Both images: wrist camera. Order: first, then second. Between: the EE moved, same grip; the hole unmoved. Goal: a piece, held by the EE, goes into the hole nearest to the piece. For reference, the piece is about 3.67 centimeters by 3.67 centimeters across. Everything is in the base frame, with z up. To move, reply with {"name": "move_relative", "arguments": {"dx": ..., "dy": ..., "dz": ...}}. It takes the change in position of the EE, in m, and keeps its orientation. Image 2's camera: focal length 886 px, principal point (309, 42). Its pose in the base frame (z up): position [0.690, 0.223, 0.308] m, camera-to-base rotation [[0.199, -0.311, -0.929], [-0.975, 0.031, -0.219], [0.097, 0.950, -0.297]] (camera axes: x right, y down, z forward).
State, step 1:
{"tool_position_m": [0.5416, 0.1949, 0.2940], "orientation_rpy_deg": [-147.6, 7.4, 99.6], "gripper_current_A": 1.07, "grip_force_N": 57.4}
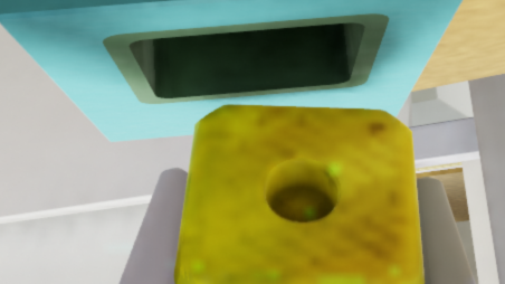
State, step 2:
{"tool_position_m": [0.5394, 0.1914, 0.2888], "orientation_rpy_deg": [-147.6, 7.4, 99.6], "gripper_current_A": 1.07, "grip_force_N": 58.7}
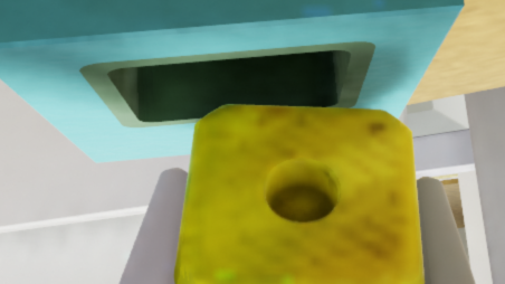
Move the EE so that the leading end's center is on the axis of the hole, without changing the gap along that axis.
{"name": "move_relative", "arguments": {"dx": 0.0082, "dy": 0.0124, "dz": 0.0000}}

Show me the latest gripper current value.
1.07 A
